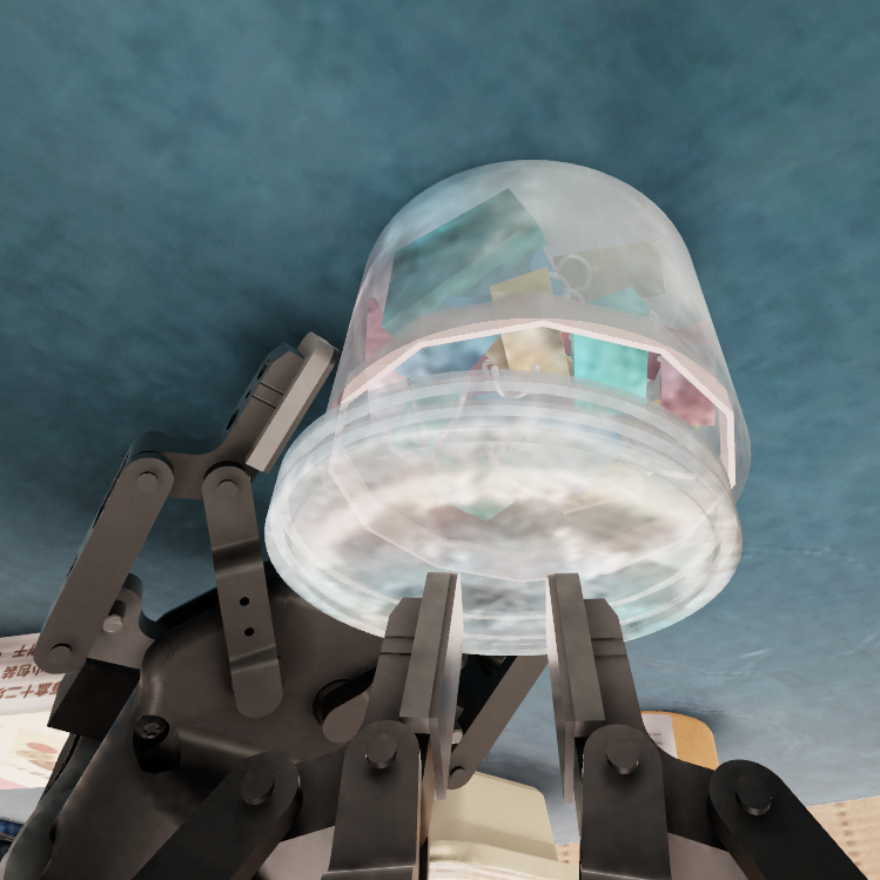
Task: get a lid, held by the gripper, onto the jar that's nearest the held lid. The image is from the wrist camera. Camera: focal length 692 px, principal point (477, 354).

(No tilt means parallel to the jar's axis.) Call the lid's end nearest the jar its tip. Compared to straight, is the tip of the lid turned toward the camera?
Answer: Yes

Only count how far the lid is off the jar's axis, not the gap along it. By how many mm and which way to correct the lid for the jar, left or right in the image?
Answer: 7 mm right

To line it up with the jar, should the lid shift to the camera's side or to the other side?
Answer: the camera's side
